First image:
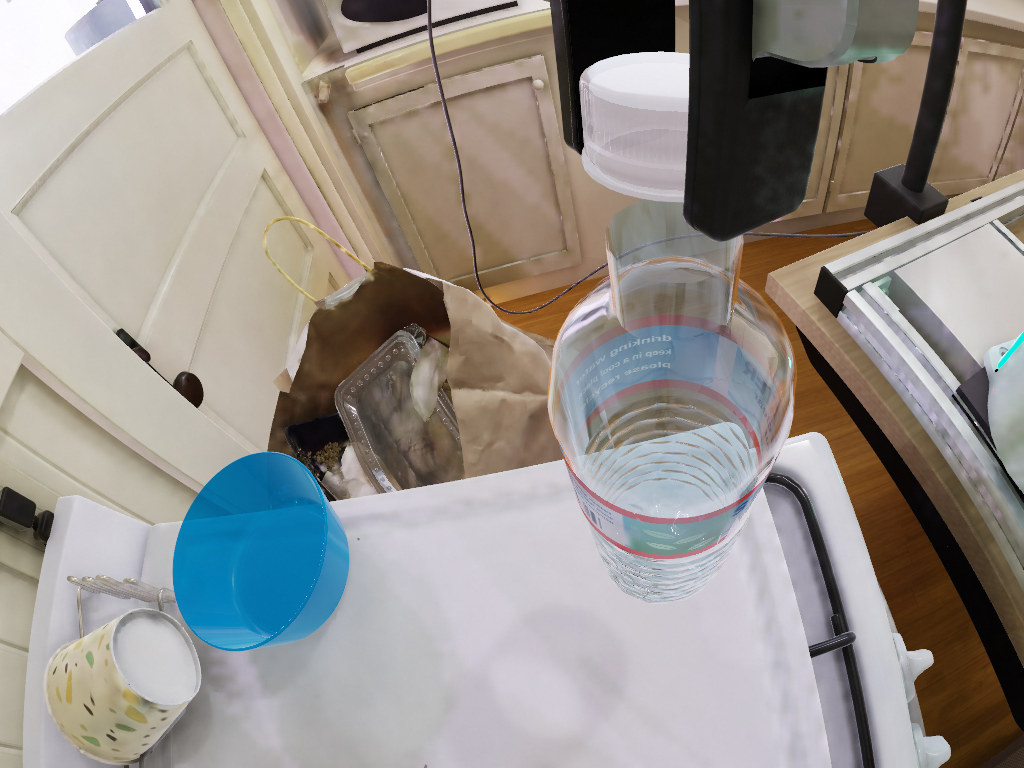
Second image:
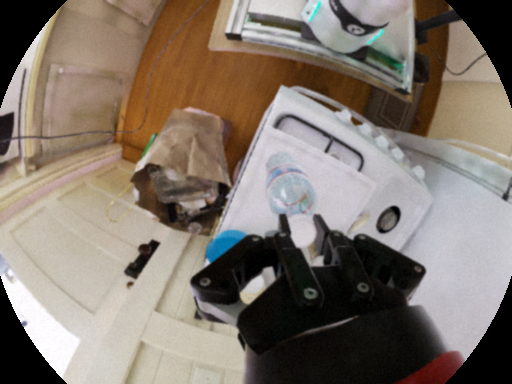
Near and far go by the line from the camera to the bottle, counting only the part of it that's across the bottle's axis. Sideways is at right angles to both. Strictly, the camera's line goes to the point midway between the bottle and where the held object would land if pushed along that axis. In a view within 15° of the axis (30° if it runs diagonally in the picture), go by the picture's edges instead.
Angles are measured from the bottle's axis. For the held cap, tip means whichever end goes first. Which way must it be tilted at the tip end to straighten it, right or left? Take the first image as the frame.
right

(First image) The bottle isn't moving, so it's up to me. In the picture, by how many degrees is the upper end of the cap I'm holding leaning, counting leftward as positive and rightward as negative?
-3°

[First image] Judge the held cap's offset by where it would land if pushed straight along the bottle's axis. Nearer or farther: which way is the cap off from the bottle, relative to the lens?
Farther

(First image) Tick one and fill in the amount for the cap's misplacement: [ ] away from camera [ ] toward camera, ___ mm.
Away from camera, 4 mm

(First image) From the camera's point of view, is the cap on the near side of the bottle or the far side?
The far side.

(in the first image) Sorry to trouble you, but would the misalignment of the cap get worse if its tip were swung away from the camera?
No

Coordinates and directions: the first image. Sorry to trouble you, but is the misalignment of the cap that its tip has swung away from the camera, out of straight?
No
